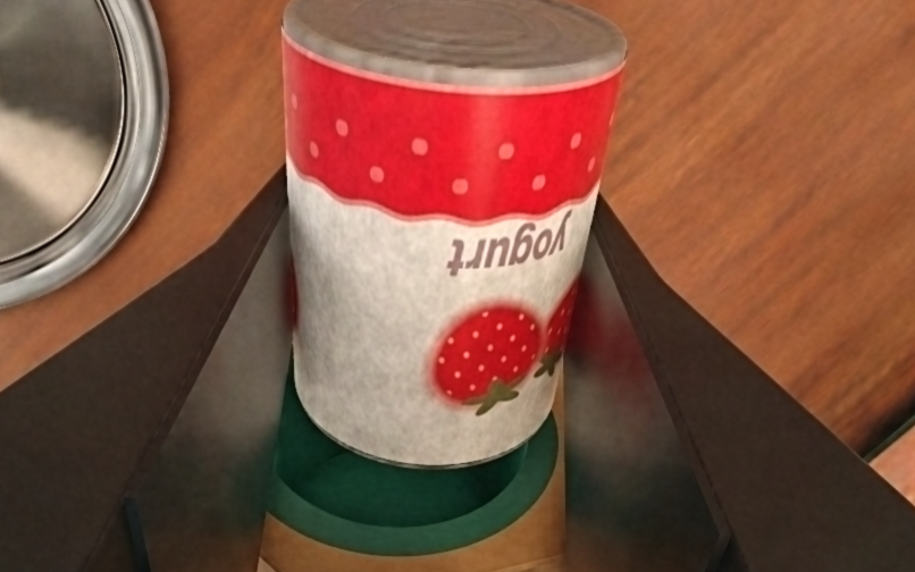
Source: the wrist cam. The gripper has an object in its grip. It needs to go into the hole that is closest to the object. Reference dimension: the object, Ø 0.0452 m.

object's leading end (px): [425, 378]
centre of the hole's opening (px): [396, 420]
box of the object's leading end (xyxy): [296, 307, 551, 471]
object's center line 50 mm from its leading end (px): [449, 101]
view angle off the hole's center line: 46°
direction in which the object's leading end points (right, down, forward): [-0.08, 0.81, 0.58]
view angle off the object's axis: 51°
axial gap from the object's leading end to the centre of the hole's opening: 10.8 mm
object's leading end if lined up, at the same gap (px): [399, 376]
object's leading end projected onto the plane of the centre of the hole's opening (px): [421, 422]
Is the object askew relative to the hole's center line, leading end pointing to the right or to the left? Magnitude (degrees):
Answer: 0°
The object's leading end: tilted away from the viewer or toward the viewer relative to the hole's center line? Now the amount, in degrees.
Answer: toward, 2°
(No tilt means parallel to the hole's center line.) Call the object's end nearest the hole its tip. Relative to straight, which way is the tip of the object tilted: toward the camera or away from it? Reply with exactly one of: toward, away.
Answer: toward
